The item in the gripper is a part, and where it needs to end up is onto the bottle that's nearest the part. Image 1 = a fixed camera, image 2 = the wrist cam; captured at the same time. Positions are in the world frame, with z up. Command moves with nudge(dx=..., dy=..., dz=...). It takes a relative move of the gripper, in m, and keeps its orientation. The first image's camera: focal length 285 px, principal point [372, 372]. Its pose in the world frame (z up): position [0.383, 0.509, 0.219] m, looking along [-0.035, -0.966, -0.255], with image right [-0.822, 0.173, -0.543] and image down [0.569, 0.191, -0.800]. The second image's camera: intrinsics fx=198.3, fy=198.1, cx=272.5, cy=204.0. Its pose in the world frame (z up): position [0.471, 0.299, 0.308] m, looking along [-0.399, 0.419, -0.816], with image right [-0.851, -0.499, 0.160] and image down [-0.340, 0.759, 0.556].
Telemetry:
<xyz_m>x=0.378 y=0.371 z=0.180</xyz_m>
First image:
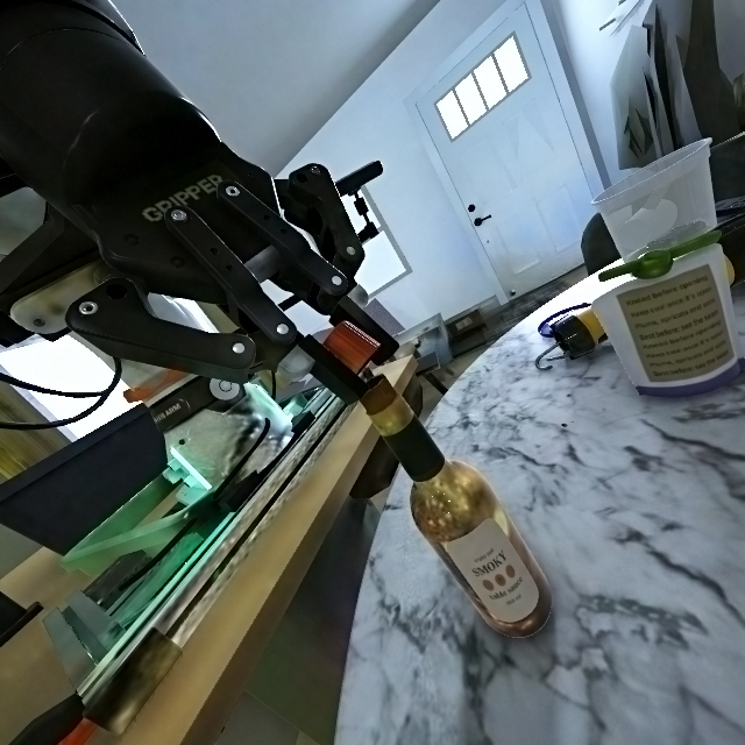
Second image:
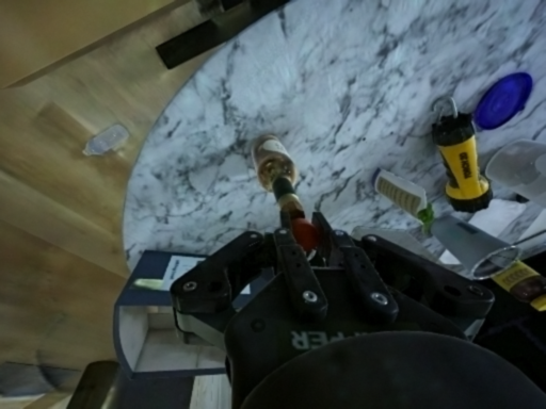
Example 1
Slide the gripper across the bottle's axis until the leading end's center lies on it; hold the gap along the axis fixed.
nudge(dx=0.004, dy=-0.004, dz=0.000)
